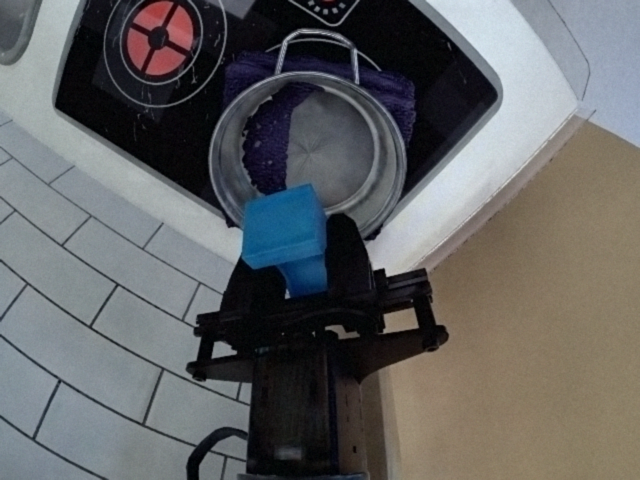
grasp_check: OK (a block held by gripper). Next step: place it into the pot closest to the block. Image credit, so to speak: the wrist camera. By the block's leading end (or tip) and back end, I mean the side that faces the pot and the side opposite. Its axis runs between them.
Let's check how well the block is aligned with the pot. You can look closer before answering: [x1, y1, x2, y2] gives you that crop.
[150, 0, 530, 380]
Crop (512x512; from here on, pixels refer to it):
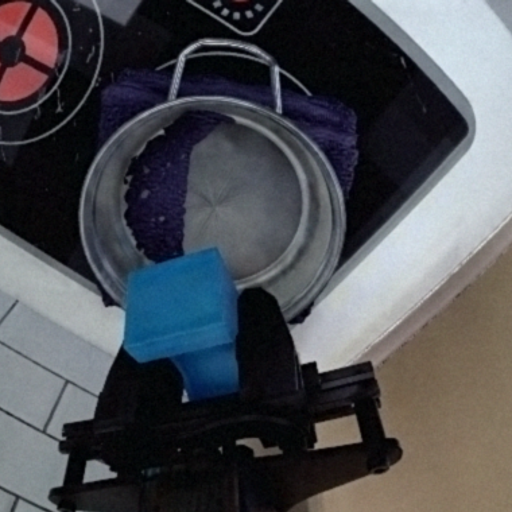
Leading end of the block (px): (205, 314)
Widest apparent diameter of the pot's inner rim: 257 px
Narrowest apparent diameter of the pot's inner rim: 235 px
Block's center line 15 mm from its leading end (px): (207, 350)
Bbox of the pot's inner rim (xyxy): [84, 101, 339, 338]
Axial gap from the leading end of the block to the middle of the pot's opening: 15.2 mm
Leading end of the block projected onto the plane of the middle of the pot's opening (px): (208, 292)
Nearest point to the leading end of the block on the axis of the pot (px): (205, 252)
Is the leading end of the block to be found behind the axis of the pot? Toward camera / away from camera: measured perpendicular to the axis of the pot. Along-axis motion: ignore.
Yes
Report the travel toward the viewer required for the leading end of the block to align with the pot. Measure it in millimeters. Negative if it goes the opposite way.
24.0
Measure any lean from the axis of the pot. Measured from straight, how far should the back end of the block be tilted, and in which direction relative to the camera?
19°, toward the camera
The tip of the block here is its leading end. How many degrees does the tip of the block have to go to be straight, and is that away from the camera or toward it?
19°, away from the camera
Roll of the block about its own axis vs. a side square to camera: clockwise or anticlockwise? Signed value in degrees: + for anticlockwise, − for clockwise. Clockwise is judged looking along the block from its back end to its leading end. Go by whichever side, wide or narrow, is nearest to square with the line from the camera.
17
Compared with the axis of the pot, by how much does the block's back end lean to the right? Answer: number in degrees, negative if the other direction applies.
10
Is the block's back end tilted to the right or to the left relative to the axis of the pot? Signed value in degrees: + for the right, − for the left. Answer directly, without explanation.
10
